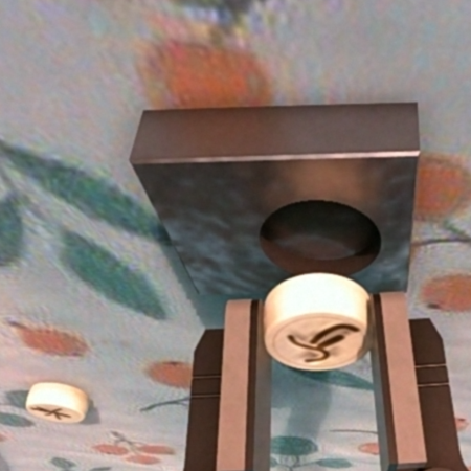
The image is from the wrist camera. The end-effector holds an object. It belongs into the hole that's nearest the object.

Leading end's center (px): (317, 306)
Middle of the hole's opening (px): (320, 243)
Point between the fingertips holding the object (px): (319, 343)
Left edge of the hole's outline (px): (259, 239)
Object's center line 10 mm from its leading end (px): (319, 343)
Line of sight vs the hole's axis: 51 deg
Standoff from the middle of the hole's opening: 12.4 mm
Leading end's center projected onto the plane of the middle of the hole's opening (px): (320, 263)
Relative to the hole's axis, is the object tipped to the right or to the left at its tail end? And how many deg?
Right, 4 deg
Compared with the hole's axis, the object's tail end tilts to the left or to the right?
Right
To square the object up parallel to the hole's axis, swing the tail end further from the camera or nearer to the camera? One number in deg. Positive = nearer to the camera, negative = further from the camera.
-5
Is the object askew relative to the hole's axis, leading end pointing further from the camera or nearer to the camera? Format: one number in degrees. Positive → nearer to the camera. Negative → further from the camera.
-5
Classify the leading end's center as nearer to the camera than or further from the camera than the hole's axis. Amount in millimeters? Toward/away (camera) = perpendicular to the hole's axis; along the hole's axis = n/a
Further, 7.3 mm
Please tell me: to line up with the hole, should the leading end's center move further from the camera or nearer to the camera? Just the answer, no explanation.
Nearer
